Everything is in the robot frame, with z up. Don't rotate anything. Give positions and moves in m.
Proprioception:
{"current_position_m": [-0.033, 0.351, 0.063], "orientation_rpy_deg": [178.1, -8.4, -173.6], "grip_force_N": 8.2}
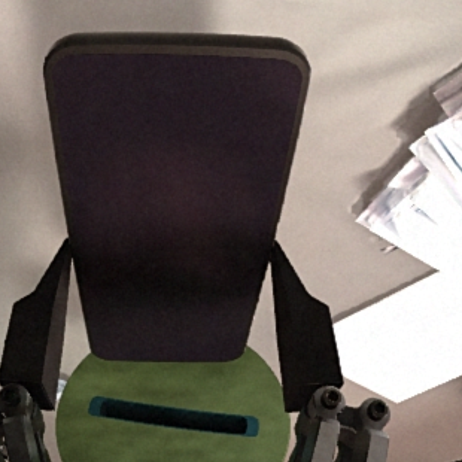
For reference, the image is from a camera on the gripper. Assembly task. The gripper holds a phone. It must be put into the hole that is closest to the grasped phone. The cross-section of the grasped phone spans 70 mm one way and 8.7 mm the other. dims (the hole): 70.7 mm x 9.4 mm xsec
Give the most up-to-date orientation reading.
[178.1, -8.4, -173.6]
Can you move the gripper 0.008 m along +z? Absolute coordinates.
[-0.033, 0.351, 0.071]
